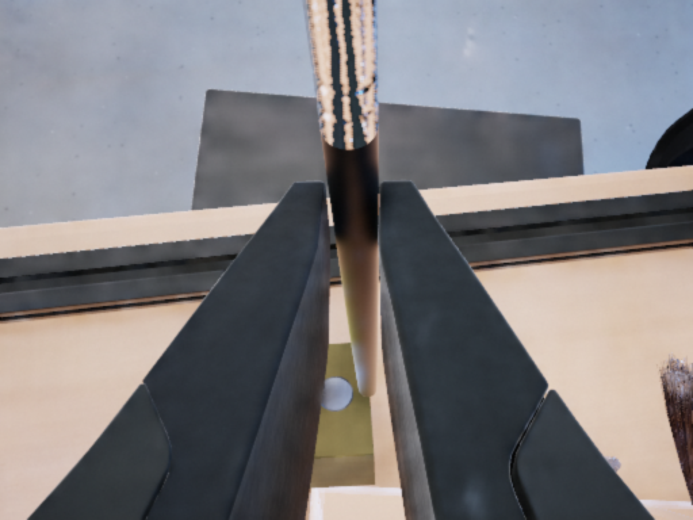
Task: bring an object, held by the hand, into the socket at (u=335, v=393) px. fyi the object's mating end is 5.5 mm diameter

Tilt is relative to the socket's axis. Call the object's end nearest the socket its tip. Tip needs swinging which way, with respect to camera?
Toward the camera.
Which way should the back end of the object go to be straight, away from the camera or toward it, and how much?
Away from the camera, 4 degrees.
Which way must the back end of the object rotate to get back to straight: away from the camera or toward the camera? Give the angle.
Away from the camera, 4°
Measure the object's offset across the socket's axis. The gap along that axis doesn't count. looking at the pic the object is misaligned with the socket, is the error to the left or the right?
to the right
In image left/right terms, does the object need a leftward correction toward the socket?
Yes
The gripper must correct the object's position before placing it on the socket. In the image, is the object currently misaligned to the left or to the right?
To the right
